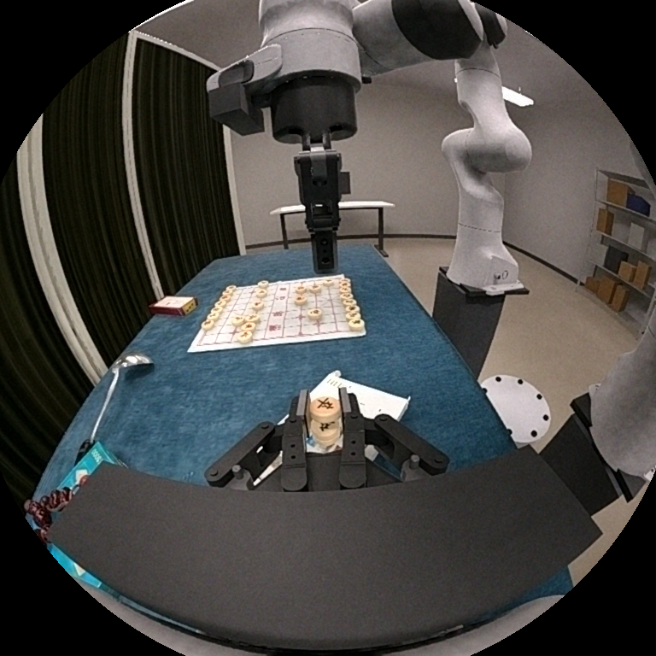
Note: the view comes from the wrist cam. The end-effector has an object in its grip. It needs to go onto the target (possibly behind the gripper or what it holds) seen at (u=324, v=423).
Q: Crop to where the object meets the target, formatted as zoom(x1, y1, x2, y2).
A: zoom(280, 380, 380, 480)
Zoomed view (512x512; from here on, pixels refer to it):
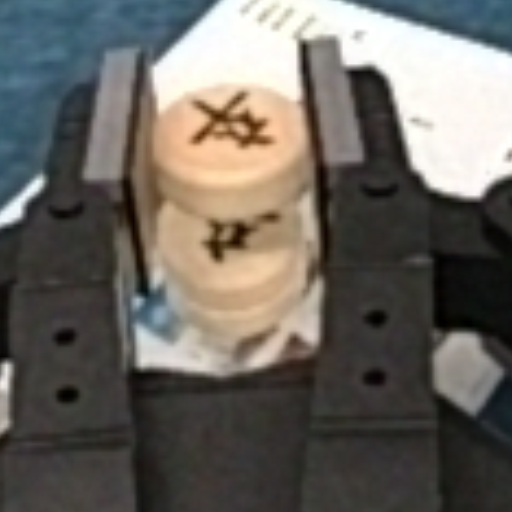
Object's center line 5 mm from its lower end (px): (231, 149)
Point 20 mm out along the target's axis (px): (218, 152)
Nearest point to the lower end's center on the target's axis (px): (219, 162)
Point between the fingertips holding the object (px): (228, 115)
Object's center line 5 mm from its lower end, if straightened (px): (231, 153)
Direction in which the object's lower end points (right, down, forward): [0.07, 0.93, 0.36]
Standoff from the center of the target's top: 17.2 mm
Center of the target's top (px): (227, 223)

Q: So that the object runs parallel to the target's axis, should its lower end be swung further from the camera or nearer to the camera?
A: Further

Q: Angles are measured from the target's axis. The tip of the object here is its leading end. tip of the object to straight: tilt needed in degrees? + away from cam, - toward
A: +11°
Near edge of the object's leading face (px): (240, 225)
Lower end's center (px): (233, 172)

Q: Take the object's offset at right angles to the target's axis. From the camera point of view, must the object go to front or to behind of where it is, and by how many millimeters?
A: To behind, 2.3 mm

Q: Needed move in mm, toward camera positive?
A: -2.3 mm
